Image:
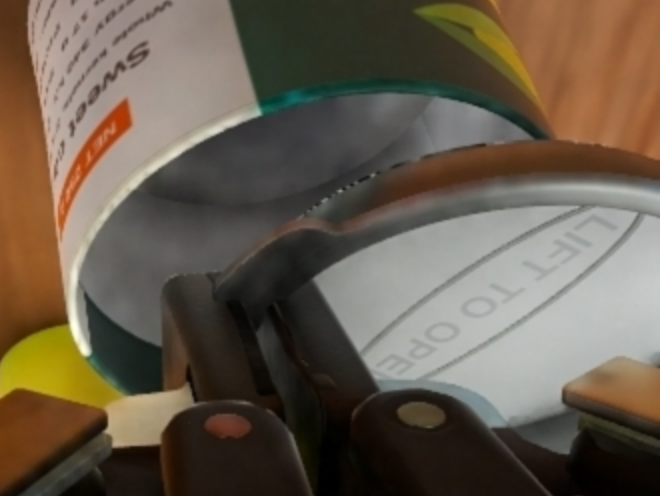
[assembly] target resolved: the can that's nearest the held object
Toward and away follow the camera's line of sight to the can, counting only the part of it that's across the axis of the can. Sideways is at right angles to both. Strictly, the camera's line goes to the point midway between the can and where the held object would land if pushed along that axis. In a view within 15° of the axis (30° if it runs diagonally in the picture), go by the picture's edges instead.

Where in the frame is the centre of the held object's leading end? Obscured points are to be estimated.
(474, 302)
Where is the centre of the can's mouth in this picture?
(323, 280)
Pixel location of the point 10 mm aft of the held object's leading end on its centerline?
(488, 368)
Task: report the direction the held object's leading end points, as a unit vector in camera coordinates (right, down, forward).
[0.02, -0.81, 0.59]
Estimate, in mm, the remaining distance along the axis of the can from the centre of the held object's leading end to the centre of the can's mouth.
5.3 mm
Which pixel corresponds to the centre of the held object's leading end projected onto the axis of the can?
(333, 313)
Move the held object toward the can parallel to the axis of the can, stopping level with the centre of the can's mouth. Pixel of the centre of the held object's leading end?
(462, 270)
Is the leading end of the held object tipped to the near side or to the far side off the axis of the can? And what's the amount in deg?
Near side, 1°
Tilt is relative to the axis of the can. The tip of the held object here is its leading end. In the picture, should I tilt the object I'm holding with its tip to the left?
Yes
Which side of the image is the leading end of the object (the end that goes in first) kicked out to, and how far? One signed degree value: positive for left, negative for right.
-7°
